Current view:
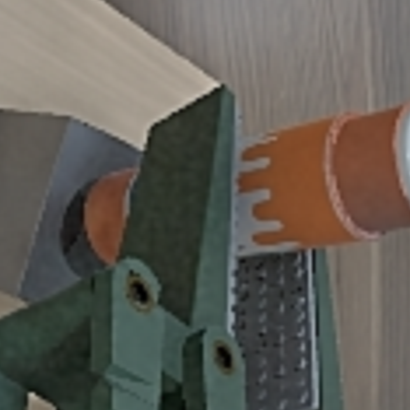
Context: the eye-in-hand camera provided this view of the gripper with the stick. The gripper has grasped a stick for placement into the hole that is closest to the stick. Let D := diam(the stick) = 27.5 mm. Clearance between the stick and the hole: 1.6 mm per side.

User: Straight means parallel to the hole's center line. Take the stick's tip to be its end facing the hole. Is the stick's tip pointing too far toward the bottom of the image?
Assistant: Yes
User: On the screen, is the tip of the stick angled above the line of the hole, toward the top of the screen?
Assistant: No
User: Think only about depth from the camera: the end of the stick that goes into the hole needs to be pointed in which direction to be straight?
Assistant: Toward the camera
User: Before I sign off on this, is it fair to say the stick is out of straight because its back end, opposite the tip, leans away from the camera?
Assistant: No
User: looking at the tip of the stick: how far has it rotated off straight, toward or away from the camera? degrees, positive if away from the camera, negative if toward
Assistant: +5°
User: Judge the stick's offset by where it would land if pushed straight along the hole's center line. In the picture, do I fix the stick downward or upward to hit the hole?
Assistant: Fix it downward in the picture.
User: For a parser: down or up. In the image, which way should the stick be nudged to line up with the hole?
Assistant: down
